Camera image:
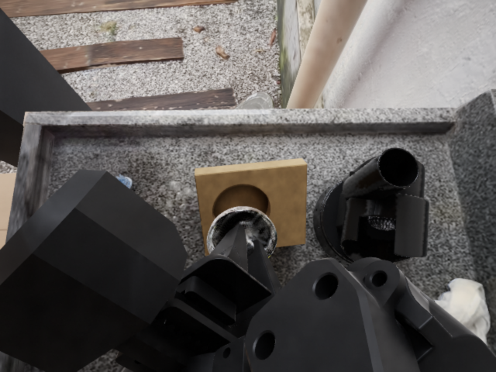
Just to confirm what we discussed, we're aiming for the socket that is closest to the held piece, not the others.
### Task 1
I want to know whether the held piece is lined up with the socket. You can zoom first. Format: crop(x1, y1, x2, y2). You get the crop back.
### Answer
crop(130, 180, 280, 330)
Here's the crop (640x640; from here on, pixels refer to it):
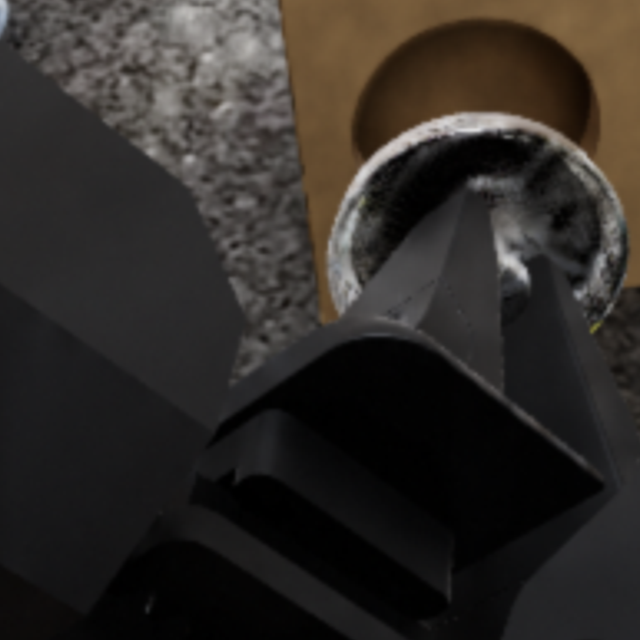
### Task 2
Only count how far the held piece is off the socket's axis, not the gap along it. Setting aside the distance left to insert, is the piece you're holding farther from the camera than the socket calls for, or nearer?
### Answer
Nearer
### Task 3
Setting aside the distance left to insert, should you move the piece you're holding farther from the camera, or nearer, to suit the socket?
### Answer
Farther
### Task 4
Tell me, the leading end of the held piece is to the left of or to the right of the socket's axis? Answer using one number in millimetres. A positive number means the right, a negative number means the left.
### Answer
-4.1
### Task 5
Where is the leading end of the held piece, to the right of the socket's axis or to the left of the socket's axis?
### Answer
Left
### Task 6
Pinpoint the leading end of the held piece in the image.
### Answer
[474, 234]
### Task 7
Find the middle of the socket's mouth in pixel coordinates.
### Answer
[477, 133]
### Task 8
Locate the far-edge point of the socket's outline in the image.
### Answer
[500, 237]
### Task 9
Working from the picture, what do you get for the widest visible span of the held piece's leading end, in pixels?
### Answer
279
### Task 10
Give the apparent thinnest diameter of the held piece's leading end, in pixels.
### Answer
235
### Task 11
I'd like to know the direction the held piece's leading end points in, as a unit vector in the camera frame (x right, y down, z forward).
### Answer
[-0.13, -0.39, 0.91]
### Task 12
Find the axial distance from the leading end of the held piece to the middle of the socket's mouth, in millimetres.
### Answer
44.8
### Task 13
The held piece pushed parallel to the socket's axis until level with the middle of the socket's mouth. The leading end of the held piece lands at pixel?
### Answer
[448, 105]
